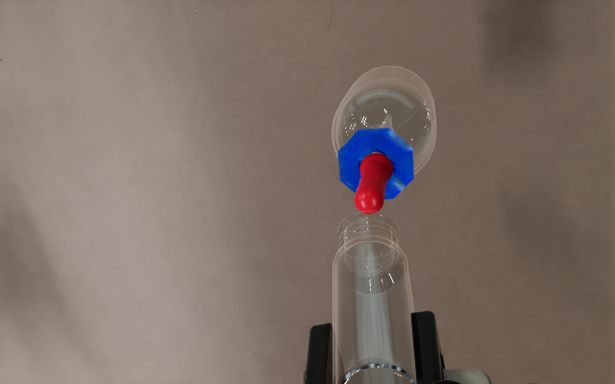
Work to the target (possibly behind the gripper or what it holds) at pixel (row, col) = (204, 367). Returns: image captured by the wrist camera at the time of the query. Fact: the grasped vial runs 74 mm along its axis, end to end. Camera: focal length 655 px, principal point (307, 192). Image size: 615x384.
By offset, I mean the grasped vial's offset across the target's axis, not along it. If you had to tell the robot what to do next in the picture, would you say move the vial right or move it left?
I'd say move it left.

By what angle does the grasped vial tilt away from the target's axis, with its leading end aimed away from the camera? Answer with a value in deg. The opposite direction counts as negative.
-12

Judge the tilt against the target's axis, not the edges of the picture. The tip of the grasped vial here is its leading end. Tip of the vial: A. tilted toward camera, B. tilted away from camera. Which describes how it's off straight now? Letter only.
A

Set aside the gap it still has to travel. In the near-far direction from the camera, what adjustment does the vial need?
Move it farther from the camera.

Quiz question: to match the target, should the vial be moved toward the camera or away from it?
Away from it

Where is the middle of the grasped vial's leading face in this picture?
(367, 232)

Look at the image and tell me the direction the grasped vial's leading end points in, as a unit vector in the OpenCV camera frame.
[0.03, -0.59, 0.80]

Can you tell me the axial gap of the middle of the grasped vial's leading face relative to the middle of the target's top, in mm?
30.0 mm

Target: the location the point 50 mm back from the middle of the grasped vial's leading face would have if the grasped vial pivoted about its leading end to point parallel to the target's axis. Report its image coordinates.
(351, 304)

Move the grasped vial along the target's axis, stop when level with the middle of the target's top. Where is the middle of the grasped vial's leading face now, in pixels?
(374, 201)
